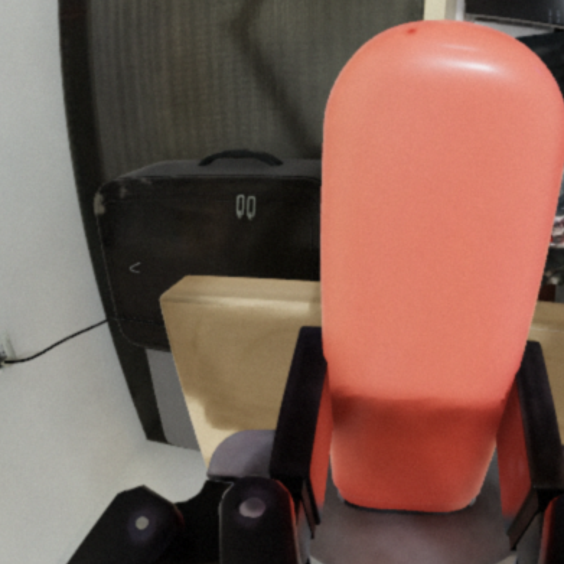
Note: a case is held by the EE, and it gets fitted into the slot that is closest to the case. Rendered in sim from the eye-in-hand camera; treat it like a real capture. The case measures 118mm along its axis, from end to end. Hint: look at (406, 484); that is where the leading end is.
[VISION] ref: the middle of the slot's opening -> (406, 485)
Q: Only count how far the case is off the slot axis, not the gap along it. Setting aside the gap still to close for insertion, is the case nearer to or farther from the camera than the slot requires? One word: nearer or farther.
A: nearer
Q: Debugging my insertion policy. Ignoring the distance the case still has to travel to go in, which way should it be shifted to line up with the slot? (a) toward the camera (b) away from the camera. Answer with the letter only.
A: b
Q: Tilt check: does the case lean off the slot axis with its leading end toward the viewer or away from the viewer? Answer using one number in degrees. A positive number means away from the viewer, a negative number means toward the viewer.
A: 1.2
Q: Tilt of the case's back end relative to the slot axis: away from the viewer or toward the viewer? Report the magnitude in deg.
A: 1.2° toward
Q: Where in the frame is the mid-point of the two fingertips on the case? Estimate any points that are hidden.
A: (418, 359)
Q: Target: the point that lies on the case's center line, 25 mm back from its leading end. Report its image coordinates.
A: (411, 435)
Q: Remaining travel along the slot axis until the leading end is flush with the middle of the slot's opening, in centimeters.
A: 0.76 cm
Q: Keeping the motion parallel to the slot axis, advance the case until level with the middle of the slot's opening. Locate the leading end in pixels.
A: (406, 497)
